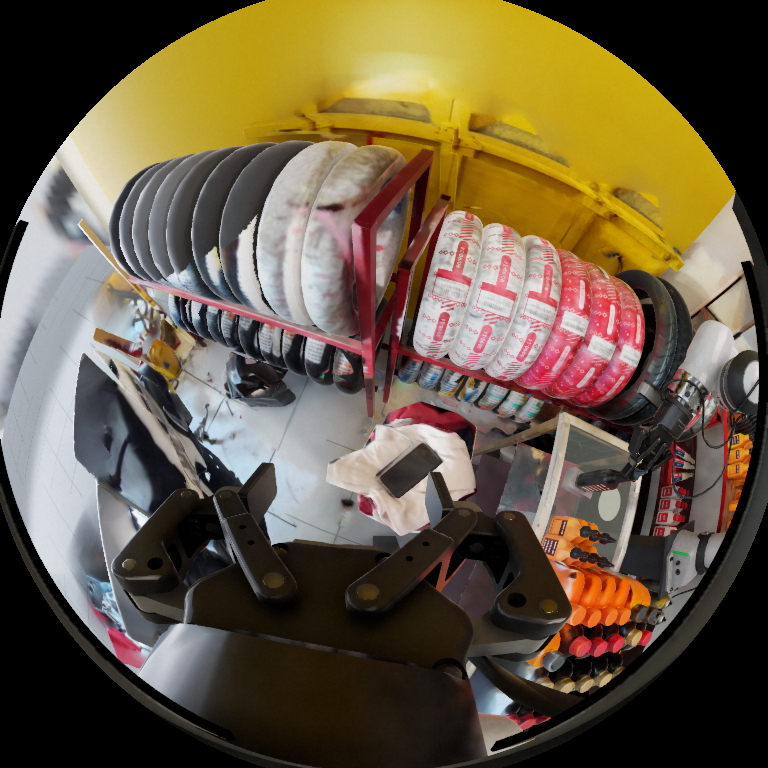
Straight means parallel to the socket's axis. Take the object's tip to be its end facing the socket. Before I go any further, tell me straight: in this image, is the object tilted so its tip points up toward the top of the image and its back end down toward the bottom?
No
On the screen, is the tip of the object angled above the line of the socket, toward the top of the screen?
No
